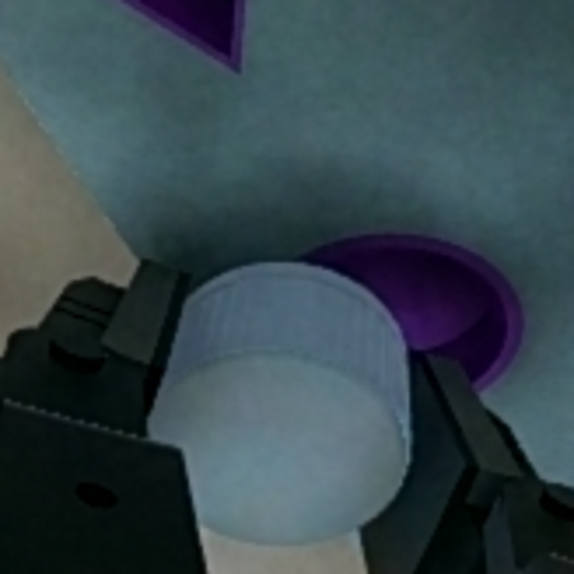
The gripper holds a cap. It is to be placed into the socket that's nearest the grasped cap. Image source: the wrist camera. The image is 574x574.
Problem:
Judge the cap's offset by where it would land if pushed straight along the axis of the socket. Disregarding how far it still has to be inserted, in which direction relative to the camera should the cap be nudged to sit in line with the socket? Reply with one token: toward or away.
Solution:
away
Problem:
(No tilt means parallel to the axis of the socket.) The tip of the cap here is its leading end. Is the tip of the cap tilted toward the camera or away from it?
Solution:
away
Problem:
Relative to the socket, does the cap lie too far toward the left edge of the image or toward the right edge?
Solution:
It lies too far toward the left edge.
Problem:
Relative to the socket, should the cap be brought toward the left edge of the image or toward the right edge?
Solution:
It should be brought toward the right edge.
